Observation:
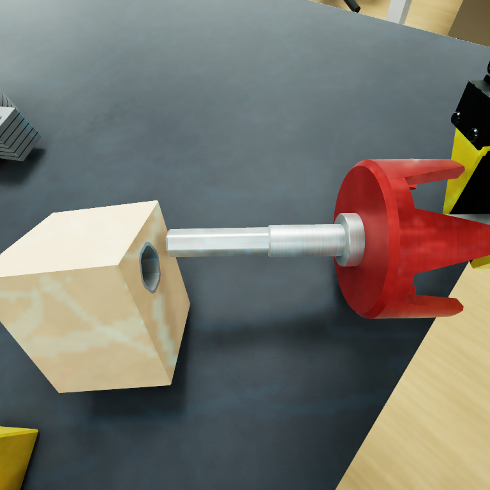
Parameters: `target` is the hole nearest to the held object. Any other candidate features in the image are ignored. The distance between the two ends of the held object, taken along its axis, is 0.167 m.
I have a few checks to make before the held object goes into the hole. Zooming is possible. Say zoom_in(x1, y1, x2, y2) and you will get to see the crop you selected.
zoom_in(80, 180, 260, 360)
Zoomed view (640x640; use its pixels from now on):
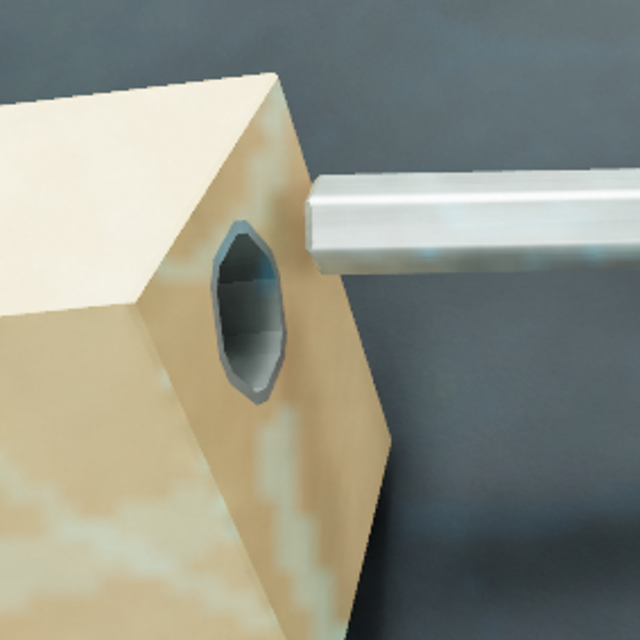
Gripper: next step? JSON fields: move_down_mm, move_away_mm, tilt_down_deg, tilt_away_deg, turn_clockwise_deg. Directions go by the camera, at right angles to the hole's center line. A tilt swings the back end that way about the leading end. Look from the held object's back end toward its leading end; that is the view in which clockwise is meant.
{"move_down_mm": 8.2, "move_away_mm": -7.1, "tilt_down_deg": -5, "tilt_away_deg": -4, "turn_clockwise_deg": 0}
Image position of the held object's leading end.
(315, 225)
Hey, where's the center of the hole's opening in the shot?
(251, 312)
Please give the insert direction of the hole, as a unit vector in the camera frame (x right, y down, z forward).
[-0.99, 0.11, 0.08]
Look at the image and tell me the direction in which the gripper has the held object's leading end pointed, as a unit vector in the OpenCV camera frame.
[-1.00, 0.02, 0.00]
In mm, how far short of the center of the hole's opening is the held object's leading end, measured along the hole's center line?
5.0 mm
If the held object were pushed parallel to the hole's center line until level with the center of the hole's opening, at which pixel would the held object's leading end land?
(270, 230)
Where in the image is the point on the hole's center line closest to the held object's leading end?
(300, 307)
